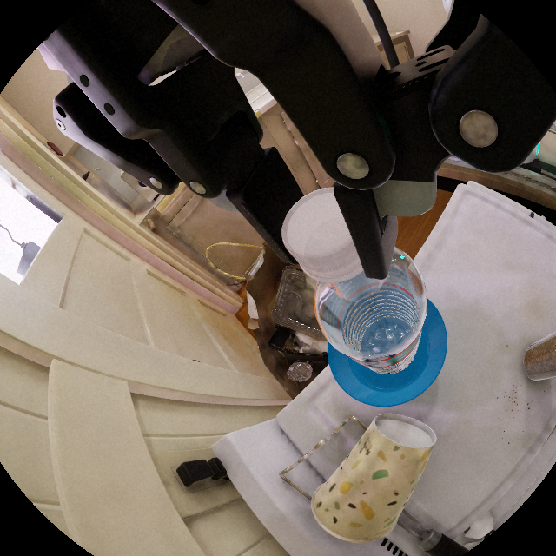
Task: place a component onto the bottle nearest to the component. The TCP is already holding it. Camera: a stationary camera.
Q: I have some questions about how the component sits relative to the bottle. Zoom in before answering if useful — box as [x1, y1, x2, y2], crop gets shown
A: [260, 160, 410, 310]
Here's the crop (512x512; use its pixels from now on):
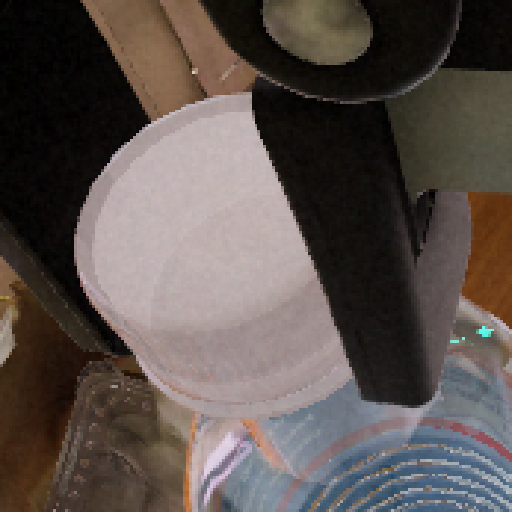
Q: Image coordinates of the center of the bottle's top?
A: (306, 317)
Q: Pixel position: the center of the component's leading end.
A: (259, 289)
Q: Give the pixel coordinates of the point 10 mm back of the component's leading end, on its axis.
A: (225, 231)
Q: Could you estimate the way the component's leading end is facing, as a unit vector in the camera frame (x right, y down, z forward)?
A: [0.50, 0.41, 0.77]
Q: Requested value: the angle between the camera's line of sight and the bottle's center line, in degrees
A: 35°
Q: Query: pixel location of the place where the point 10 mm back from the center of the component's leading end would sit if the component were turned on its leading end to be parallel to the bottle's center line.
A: (226, 227)
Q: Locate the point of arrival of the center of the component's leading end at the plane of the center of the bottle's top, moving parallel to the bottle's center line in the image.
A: (278, 325)
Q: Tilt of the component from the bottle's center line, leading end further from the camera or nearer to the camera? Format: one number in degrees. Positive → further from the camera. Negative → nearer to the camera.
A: 2
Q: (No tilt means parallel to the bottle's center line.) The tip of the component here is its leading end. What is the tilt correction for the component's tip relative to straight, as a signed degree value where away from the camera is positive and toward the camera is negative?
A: -2°
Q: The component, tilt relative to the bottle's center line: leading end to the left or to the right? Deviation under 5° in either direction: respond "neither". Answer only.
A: neither
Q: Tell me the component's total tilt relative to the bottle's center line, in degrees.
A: 2°
